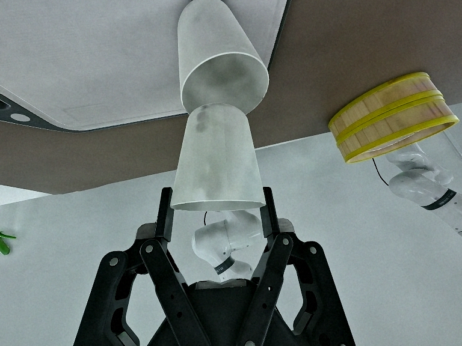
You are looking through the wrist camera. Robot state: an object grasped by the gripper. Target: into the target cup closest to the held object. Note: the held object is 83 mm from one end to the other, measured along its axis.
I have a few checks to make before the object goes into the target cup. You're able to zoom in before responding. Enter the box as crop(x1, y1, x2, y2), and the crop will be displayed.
crop(100, 10, 330, 240)
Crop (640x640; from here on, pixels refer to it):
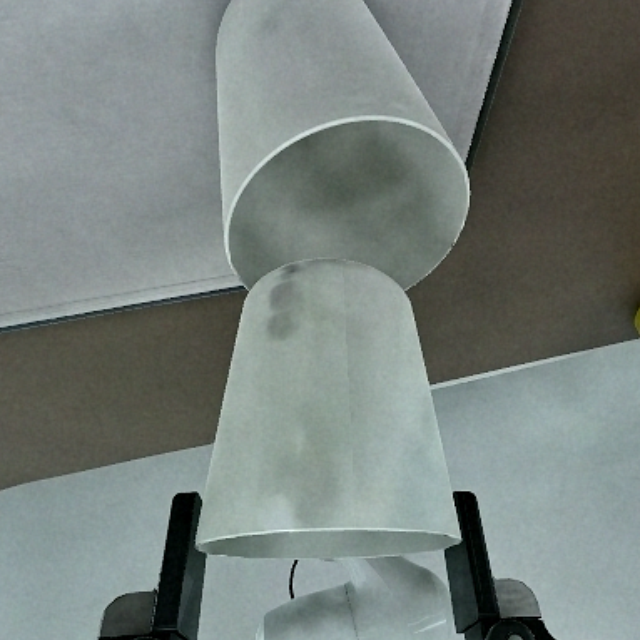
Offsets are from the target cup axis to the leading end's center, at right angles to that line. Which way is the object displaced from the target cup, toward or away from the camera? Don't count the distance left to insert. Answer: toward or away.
away
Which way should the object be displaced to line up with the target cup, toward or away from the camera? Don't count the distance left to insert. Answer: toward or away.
toward
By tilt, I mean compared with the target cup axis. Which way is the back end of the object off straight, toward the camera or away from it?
Toward the camera, by 3°.
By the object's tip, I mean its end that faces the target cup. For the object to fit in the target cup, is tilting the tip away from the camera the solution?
No
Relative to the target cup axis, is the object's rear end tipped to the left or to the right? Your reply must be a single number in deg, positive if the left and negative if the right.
12
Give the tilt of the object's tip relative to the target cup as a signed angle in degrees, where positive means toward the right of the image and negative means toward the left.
+12°
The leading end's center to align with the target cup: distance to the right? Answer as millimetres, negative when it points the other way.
13.2
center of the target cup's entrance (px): [350, 238]
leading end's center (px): [328, 308]
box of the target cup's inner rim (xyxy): [228, 121, 464, 311]
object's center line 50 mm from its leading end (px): [330, 443]
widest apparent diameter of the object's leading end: 154 px
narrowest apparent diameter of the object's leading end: 94 px
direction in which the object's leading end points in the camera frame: [-0.03, -0.95, 0.30]
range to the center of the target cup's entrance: 15.7 cm
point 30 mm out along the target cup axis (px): [375, 320]
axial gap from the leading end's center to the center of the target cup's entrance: 8.0 mm
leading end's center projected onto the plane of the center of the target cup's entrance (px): [323, 289]
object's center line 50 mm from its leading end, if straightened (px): [364, 440]
